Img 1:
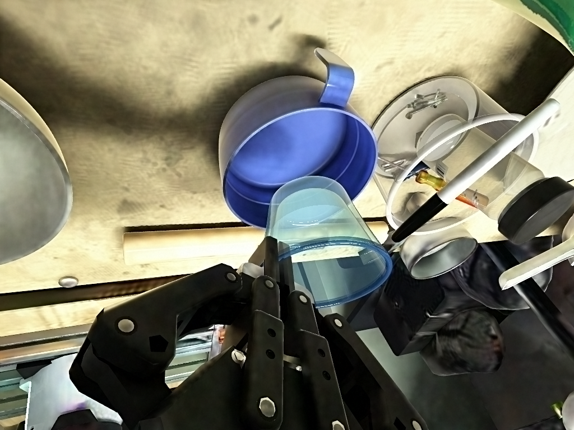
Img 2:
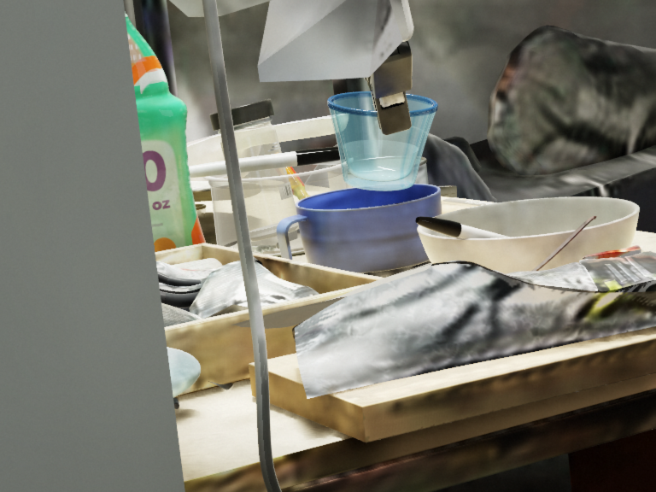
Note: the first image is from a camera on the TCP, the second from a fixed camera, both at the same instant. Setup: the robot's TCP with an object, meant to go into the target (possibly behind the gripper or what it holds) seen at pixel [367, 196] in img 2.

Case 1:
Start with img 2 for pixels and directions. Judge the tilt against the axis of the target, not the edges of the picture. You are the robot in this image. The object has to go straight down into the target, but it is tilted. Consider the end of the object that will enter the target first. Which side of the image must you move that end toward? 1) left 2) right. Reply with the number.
2

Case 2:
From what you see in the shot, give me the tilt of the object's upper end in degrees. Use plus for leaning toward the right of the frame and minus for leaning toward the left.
8°

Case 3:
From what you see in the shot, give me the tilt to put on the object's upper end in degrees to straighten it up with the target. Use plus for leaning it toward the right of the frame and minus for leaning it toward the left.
-8°

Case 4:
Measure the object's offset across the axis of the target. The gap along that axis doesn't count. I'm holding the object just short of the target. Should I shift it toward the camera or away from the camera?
I should shift it toward the camera.

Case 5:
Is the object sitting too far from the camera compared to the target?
Yes

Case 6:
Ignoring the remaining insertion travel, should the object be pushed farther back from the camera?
No.

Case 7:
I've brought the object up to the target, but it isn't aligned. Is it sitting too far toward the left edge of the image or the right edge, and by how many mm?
The right edge, 9.2 mm

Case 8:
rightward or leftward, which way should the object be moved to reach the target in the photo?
leftward

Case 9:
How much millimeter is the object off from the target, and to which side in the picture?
9.2 mm to the right

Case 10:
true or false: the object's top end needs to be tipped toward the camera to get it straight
false
